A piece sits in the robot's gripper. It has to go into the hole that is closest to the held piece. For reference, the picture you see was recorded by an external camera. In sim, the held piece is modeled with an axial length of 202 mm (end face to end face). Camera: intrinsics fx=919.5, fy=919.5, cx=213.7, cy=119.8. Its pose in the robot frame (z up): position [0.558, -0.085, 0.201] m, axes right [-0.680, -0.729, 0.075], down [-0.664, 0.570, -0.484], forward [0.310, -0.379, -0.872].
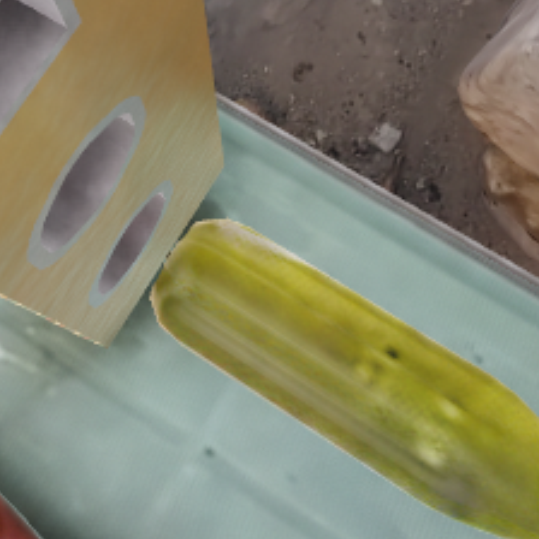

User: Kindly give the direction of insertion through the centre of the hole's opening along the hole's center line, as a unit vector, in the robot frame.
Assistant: [0.97, 0.26, 0.00]

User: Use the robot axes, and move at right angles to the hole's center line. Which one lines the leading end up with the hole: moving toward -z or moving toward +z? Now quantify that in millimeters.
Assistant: 10 mm +z

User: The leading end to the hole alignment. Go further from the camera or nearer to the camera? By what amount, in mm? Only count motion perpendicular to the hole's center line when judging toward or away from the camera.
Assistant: 9 mm nearer

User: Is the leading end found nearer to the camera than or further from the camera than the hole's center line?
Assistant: Further

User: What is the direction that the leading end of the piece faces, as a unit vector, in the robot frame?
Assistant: [0.97, 0.25, -0.05]

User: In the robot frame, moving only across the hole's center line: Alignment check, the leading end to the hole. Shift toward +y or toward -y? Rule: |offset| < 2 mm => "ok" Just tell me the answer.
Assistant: ok

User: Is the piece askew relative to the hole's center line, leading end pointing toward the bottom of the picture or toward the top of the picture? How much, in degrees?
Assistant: 0 deg
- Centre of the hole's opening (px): (90, 183)
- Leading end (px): (176, 262)
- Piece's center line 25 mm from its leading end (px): (329, 357)
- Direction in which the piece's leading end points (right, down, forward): [-0.84, -0.48, 0.25]
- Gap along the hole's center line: 14 mm
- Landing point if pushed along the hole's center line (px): (93, 210)
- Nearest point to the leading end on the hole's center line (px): (178, 237)
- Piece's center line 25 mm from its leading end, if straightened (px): (329, 357)
